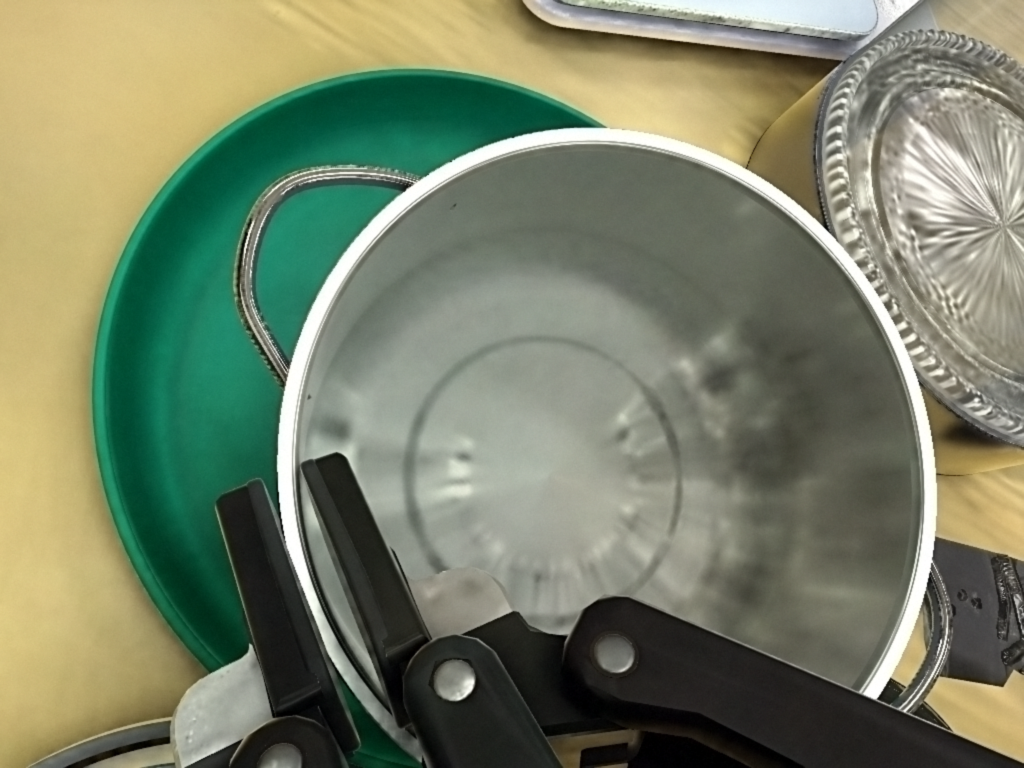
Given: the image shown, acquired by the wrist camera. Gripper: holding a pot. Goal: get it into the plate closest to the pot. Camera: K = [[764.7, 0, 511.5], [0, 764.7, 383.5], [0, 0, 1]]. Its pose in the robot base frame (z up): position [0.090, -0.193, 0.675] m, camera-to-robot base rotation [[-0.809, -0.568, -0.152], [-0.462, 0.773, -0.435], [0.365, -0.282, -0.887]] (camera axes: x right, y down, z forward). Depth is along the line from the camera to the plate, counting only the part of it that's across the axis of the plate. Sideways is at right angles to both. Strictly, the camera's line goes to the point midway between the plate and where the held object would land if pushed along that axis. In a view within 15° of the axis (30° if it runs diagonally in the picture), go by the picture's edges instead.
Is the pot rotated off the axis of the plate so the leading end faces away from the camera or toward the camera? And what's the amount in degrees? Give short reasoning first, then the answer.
Leading end at [548, 475]
50 mm back along its center line: [630, 454]
If it were straight, that would be at [660, 427]
The difference has a component of 37.6 px toward the camera
At about 4.69 px/mm, that's 37.6 / 4.69 = 8.0 mm
Its tail end leans asin(8.0 / 50) = 9° that way, so its leading end points away from the camera
Answer: Away, 9°
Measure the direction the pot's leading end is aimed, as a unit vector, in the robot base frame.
[-0.05, -0.15, -0.99]
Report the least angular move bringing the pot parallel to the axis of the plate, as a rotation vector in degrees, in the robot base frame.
[9, -3, 0]
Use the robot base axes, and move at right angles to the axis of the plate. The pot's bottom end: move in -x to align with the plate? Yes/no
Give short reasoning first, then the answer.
Move down in the image ≈ -25.5 mm, along [-0.90, 0.44, 0.00]
Move away from the camera ≈ 6.7 mm, along [-0.44, -0.90, 0.00]
x: -25.5 × -0.9 + 6.7 × -0.44 = 20.0 mm
Answer: No
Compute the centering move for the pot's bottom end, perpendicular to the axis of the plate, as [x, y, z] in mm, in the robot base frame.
[19.8, -17.3, 0.0]
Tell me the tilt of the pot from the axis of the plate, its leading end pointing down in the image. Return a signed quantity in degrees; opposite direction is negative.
-1
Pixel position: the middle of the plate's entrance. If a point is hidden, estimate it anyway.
[503, 381]
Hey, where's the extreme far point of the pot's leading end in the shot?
[703, 377]
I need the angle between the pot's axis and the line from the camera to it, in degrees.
18°
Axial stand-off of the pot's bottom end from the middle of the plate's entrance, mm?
7.6 mm
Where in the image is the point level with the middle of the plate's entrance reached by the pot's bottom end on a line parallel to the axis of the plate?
[535, 481]
